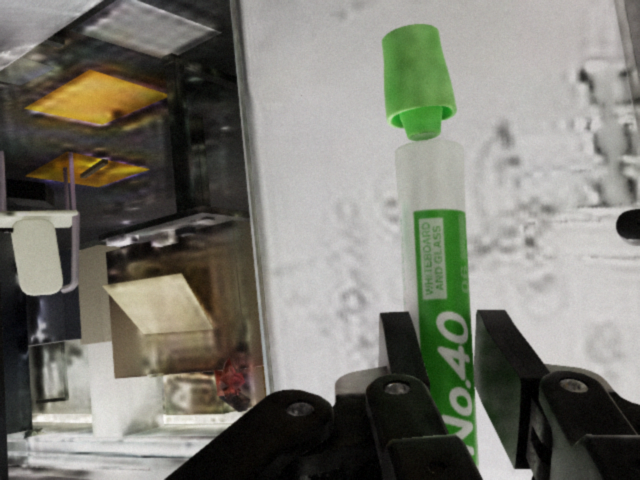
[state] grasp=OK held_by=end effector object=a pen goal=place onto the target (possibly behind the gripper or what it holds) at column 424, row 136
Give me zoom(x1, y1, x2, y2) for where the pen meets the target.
zoom(320, 80, 490, 250)
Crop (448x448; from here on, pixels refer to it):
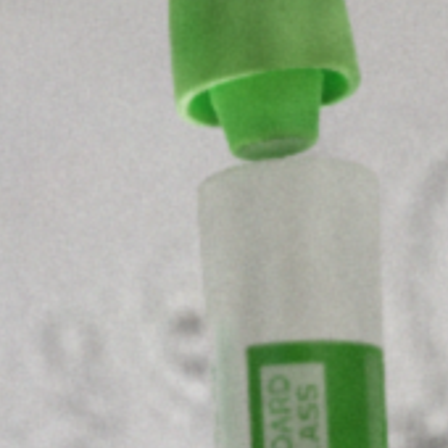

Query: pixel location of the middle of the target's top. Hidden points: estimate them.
[274, 149]

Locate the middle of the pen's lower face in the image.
[286, 181]

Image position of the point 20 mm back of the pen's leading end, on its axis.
[296, 374]

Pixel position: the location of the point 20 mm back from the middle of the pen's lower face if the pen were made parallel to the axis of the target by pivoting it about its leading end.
[313, 373]

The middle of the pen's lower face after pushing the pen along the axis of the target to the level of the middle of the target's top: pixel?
[282, 155]

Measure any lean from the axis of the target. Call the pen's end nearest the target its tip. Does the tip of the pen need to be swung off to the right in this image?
No.

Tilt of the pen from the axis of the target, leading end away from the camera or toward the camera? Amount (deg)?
Away, 1.9 degrees

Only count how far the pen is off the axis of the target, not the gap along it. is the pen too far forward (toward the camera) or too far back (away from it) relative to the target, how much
too far back, 2.7 mm

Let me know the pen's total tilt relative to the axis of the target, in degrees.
5.1 degrees
